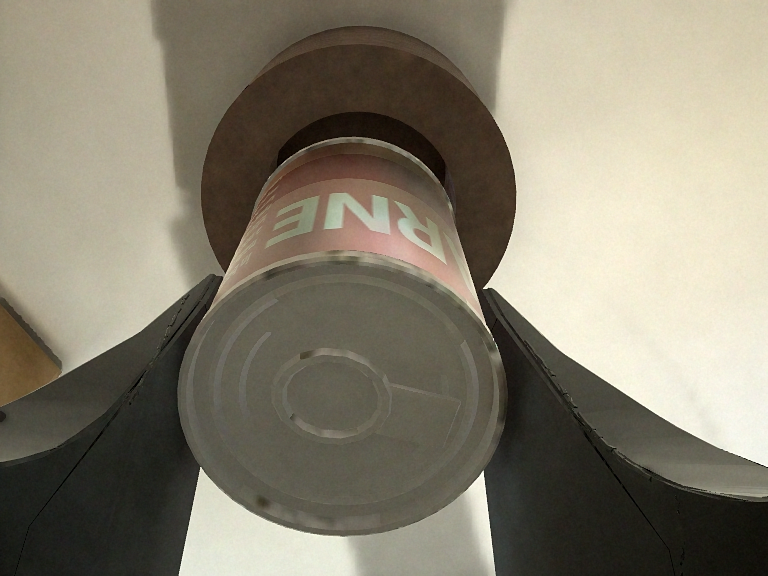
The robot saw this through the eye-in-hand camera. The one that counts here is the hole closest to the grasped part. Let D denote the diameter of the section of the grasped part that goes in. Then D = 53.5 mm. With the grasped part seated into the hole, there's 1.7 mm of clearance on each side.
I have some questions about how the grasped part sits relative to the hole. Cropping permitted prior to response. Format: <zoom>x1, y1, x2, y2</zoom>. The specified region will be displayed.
<zoom>80, 40, 550, 510</zoom>
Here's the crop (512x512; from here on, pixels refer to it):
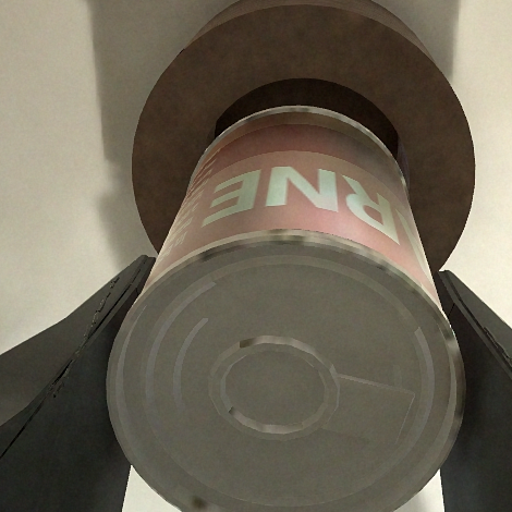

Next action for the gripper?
It's lined up and straight, so guide it straight in.

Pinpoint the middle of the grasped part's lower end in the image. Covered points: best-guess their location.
(298, 216)

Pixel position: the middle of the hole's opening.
(304, 184)

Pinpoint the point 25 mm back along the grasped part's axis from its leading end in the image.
(296, 257)

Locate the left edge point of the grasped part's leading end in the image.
(186, 208)

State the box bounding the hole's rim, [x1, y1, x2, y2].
[198, 78, 409, 278]

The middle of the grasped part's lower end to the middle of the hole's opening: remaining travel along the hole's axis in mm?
26.2 mm

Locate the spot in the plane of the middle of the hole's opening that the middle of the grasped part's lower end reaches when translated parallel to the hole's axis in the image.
(300, 180)
